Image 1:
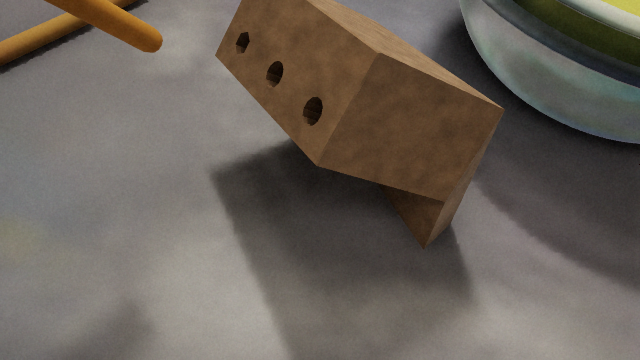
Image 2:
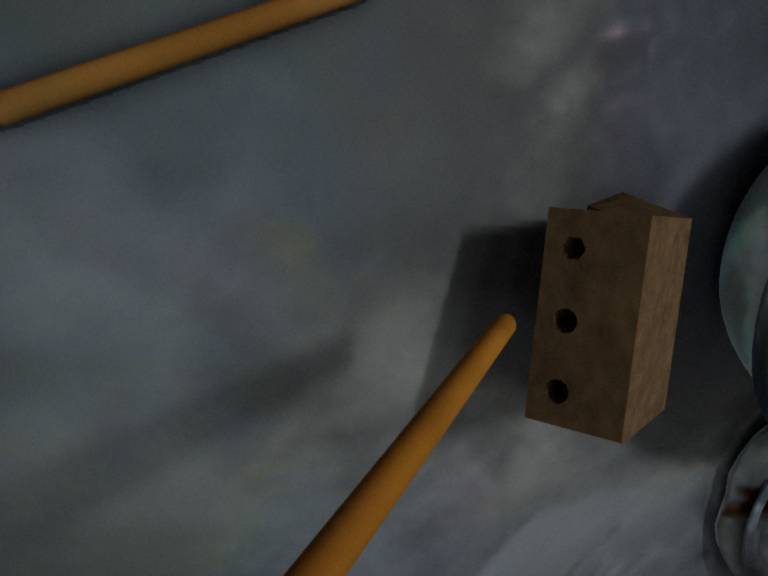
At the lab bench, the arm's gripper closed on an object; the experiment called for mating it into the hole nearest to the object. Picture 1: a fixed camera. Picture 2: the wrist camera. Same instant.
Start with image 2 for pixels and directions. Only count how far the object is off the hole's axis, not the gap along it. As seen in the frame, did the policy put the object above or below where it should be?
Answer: Above
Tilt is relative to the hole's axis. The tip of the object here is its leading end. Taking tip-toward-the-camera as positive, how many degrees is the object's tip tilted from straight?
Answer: -5 degrees
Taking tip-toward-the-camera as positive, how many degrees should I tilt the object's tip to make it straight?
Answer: 5 degrees
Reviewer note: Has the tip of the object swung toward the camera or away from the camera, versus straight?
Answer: The tip has swung 5° away from the camera.
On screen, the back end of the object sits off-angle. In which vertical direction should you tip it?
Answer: Up
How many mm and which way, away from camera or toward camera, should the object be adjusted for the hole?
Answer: 2.5 mm toward the camera.
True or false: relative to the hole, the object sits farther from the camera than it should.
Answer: True
